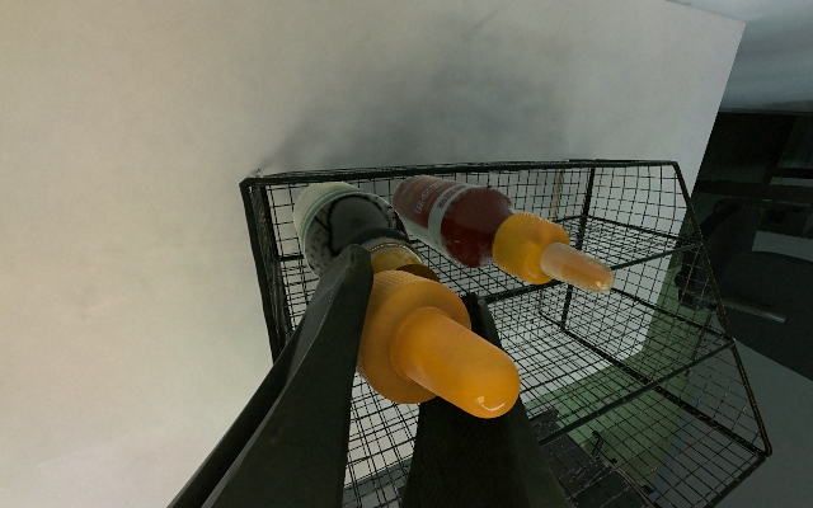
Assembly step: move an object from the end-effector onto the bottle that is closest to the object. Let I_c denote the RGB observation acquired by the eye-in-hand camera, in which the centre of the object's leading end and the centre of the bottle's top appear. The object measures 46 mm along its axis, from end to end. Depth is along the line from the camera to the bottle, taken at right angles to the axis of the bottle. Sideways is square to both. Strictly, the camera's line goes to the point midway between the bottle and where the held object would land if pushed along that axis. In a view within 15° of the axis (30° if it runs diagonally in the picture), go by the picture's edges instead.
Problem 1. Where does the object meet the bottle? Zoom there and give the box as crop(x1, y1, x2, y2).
crop(220, 68, 660, 508)
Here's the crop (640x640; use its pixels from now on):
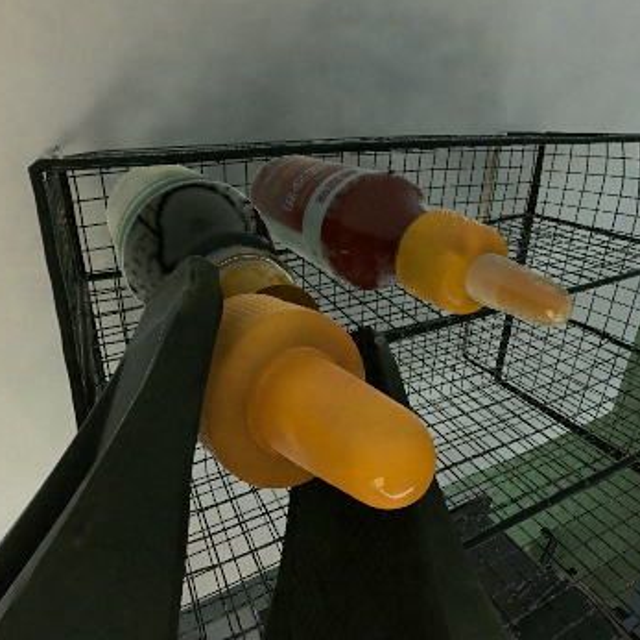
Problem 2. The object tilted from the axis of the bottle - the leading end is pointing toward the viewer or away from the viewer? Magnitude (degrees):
12° away
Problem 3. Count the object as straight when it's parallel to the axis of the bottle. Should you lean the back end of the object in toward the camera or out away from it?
away
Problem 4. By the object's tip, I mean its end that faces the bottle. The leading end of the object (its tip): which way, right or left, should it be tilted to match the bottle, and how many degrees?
Right, 10°
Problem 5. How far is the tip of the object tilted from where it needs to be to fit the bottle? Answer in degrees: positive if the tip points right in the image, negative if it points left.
-10°
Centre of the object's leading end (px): (248, 371)
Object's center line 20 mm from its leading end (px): (294, 403)
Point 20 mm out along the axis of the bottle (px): (316, 382)
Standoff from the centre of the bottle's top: 9.5 mm
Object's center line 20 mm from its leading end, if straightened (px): (291, 435)
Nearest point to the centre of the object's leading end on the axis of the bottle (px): (292, 356)
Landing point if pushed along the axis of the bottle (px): (233, 349)
